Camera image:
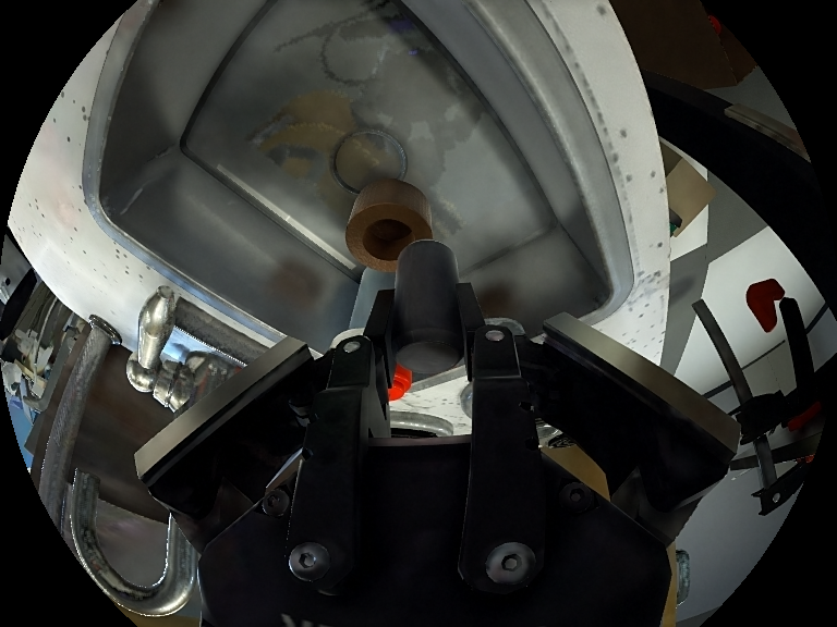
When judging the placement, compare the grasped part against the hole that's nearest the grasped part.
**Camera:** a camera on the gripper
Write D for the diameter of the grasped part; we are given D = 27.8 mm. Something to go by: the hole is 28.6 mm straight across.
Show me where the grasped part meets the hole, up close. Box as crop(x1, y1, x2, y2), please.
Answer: crop(270, 140, 530, 400)
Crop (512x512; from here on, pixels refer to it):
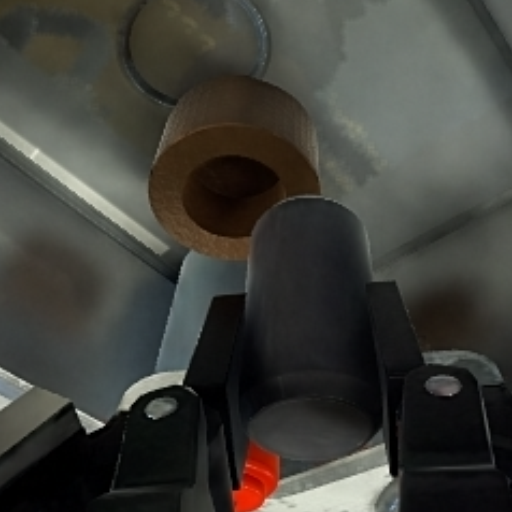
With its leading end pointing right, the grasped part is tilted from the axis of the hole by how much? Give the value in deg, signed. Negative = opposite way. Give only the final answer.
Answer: 1
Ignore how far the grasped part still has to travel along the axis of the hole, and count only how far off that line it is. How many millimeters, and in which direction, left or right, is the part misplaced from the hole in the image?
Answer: 19.5 mm, right
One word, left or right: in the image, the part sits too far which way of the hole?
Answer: right
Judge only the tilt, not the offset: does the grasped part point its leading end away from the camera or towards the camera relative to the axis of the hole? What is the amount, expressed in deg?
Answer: 1° away
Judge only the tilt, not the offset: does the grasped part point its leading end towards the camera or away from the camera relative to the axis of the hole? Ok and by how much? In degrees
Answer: 1° away
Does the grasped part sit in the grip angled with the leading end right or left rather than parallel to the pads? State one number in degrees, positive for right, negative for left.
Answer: 1
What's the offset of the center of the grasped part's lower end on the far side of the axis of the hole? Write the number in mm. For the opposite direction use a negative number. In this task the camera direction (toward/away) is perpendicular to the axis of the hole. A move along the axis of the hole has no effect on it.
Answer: -5.6
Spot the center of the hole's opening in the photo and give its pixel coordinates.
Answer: [233, 199]
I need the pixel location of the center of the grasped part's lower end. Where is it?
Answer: [309, 234]
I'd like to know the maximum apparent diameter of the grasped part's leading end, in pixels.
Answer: 103
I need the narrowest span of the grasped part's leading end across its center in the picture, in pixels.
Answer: 79
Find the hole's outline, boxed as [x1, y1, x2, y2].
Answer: [181, 155, 286, 238]
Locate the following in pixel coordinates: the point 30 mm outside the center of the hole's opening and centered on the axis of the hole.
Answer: [225, 276]
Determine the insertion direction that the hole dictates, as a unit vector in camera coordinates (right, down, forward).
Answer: [-0.01, -0.78, 0.62]
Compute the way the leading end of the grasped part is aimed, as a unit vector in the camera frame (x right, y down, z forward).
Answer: [0.01, -0.77, 0.64]
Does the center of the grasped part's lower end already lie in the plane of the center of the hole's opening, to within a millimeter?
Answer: No
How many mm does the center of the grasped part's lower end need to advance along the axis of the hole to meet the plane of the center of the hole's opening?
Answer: 20.2 mm
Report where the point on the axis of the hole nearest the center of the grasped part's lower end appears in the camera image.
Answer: [228, 248]
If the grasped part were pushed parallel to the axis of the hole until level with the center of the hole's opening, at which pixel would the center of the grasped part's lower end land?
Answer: [307, 185]
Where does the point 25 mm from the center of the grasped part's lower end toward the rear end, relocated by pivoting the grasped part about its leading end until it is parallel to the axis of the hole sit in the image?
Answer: [312, 312]
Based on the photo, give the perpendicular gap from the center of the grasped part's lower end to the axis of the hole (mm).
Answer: 20.3
